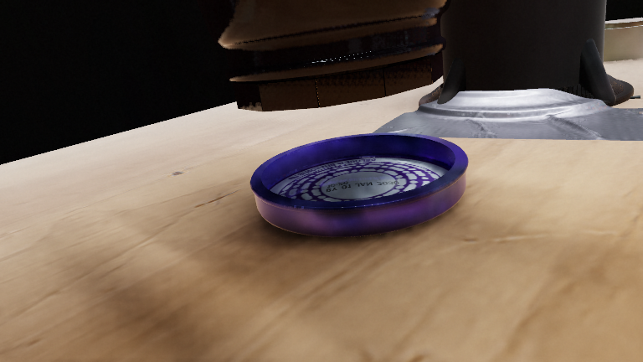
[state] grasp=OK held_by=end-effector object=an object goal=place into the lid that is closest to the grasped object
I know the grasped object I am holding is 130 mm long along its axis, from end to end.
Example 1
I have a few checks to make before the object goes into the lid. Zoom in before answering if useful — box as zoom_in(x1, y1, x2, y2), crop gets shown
zoom_in(210, 0, 550, 340)
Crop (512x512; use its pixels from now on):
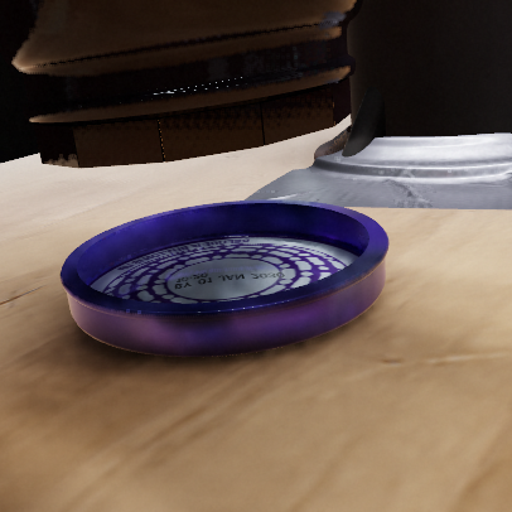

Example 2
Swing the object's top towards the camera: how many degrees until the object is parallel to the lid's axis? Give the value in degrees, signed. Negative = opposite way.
0

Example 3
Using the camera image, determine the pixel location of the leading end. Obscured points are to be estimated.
[193, 136]

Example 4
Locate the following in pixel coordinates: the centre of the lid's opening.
[219, 245]

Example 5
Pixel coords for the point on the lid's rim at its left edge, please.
[78, 262]

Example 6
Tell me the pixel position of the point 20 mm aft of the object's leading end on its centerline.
[179, 28]

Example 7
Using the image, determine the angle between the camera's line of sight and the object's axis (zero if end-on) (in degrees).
82°

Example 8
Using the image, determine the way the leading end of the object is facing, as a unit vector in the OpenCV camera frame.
[0.14, 0.93, 0.34]

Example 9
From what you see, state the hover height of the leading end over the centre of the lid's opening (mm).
22.9 mm

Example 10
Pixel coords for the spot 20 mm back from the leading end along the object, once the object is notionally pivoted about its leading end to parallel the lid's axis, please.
[179, 28]

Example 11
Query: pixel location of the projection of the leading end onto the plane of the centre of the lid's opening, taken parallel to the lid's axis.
[206, 246]

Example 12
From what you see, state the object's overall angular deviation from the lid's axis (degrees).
0°
